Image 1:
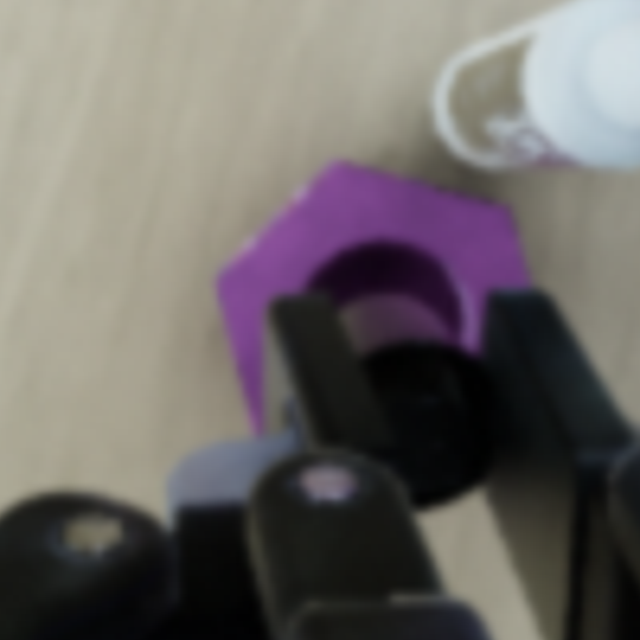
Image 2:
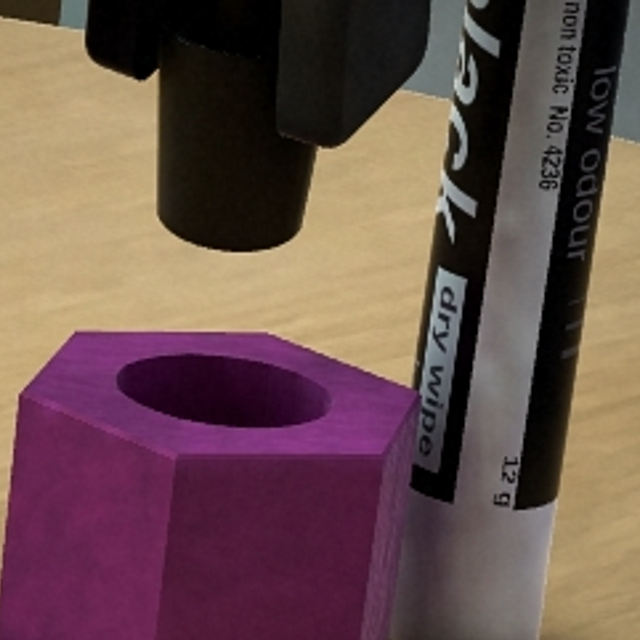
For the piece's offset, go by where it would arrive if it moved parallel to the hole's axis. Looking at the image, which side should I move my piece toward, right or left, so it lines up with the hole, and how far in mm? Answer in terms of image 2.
Right, 1.6 mm
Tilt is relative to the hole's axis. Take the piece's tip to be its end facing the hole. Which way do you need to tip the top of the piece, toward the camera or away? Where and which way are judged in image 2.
away
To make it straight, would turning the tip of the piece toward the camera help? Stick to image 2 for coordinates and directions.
Yes
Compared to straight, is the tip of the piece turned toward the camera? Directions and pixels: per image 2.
No
